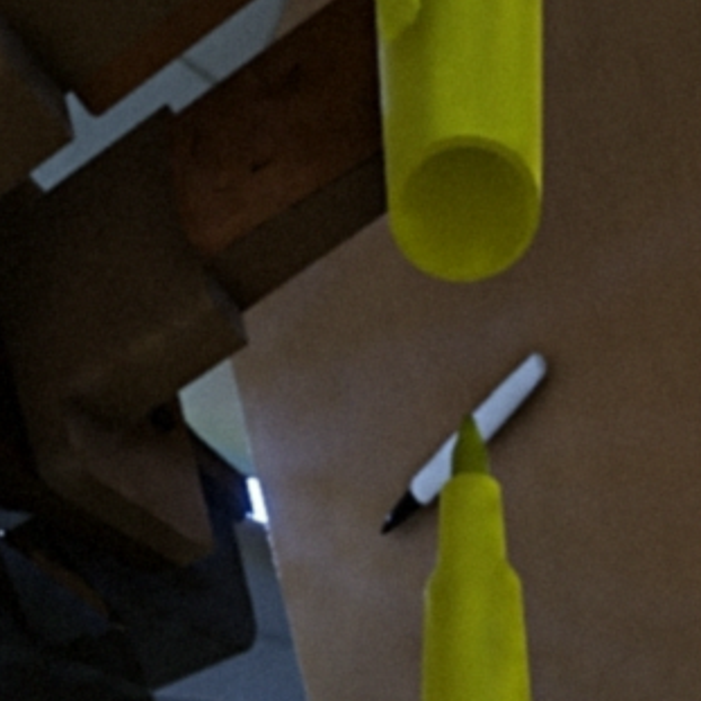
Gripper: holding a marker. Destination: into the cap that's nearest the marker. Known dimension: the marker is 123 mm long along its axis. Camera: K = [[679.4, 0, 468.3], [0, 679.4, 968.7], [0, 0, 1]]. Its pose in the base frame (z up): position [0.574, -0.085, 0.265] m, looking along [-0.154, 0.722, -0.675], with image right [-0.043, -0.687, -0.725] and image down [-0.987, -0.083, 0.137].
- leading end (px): (468, 418)
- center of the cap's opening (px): (464, 216)
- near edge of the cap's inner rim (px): (462, 145)
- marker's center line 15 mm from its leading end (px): (473, 600)
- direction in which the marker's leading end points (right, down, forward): [-0.03, -1.00, -0.09]
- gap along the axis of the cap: 17.7 mm
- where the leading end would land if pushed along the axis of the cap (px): (461, 179)
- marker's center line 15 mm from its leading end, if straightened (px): (473, 604)
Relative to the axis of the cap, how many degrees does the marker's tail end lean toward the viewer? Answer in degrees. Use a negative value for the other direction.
3.3
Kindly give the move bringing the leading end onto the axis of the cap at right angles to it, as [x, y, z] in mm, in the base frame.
[0.0, 2.1, -2.3]
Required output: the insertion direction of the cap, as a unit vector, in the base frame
[1.00, 0.00, -0.02]
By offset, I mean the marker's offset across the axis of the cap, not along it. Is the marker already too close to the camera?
Yes
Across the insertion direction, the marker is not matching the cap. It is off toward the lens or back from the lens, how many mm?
Toward the lens, 3.2 mm.
